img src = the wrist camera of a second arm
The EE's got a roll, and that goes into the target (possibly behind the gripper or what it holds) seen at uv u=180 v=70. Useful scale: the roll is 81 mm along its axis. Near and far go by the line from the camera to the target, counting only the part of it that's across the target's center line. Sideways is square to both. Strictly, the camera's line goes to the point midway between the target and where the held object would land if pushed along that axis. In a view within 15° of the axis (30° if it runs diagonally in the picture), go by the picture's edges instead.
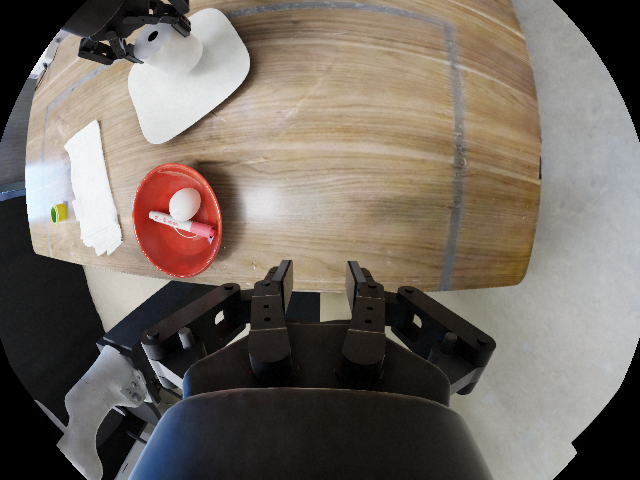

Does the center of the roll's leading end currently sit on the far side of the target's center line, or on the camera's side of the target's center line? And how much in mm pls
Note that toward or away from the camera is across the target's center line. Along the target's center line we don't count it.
Can't tell exactly from this view: probably between 10.0 mm to the camera's side and 1.0 mm to the far side. I'd look again from closer, or from another side.
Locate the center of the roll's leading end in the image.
[183, 57]
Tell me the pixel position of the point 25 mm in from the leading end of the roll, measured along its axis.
[174, 51]
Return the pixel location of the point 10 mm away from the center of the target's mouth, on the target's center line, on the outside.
[177, 68]
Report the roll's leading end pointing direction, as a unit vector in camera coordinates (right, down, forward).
[0.01, -0.29, 0.96]
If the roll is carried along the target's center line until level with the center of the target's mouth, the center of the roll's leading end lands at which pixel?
[189, 61]
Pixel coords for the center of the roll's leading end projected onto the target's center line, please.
[174, 66]
